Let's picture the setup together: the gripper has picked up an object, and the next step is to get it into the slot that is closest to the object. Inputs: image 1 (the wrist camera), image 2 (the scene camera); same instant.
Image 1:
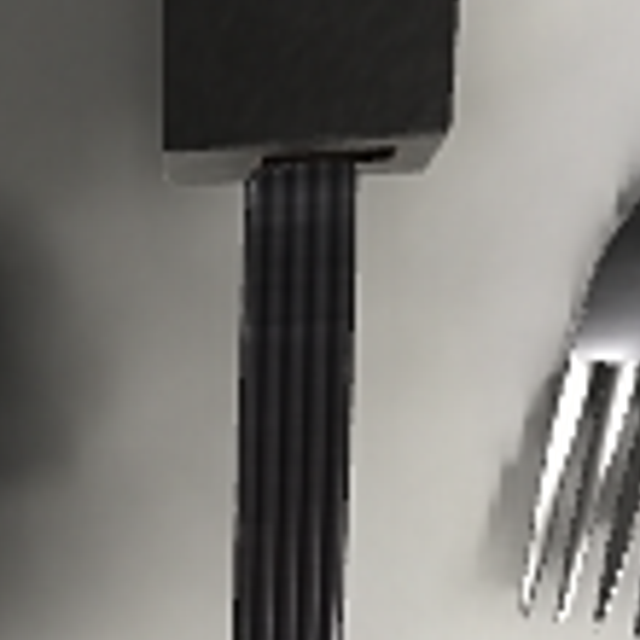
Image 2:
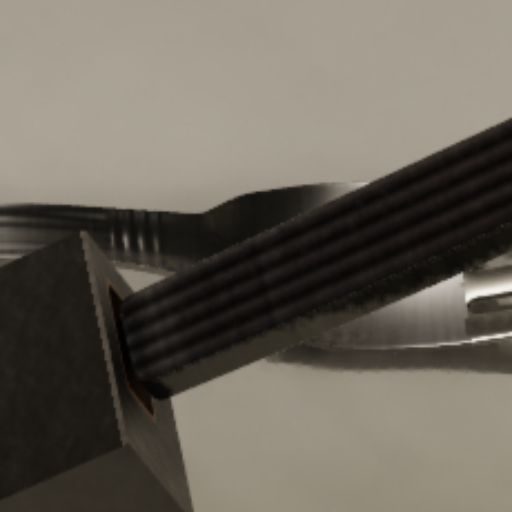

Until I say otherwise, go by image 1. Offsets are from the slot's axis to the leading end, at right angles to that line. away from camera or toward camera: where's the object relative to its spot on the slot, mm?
toward camera, 2.9 mm
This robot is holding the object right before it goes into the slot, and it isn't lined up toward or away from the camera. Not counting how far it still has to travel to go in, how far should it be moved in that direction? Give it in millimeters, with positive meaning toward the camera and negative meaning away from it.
-2.9 mm
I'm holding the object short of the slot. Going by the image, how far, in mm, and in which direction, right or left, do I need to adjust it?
2.8 mm, right
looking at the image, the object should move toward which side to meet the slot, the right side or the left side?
the right side
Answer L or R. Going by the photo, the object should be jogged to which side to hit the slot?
R
